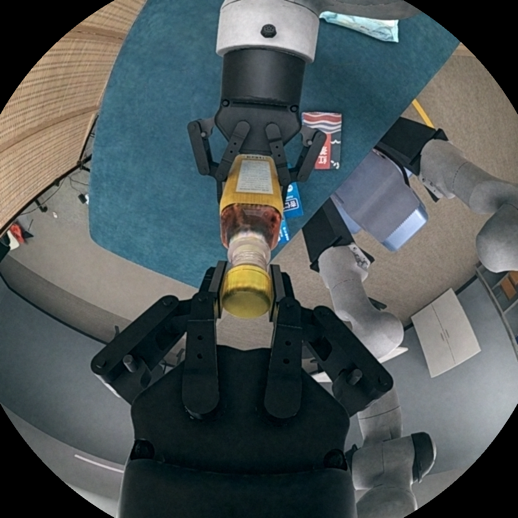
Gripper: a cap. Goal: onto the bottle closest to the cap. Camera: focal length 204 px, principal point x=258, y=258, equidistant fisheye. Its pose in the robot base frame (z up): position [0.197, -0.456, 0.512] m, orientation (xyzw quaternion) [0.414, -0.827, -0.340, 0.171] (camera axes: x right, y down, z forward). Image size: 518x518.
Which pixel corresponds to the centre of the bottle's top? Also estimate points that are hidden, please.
x=248, y=275
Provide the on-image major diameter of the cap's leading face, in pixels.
45 px
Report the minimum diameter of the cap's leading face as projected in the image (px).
30 px
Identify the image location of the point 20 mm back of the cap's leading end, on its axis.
x=246, y=304
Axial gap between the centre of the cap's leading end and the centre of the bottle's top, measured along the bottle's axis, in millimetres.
6.8 mm
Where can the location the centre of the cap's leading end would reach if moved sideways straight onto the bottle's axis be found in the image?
x=247, y=282
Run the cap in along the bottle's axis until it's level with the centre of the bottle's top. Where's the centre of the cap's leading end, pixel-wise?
x=248, y=273
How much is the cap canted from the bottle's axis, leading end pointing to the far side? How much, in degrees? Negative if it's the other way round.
2
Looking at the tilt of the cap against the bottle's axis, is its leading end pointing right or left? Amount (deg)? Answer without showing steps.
Right, 1°
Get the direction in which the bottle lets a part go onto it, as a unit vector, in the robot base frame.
[0.00, 0.00, -1.00]
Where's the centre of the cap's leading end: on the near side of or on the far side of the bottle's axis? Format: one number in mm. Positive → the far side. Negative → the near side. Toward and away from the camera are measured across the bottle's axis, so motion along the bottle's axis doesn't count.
-2.0
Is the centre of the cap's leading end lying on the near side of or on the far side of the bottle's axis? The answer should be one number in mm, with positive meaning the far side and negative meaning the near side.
-2.0
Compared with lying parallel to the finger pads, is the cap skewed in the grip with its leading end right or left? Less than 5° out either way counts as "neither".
neither
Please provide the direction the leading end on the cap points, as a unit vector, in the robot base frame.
[-0.04, 0.02, -1.00]
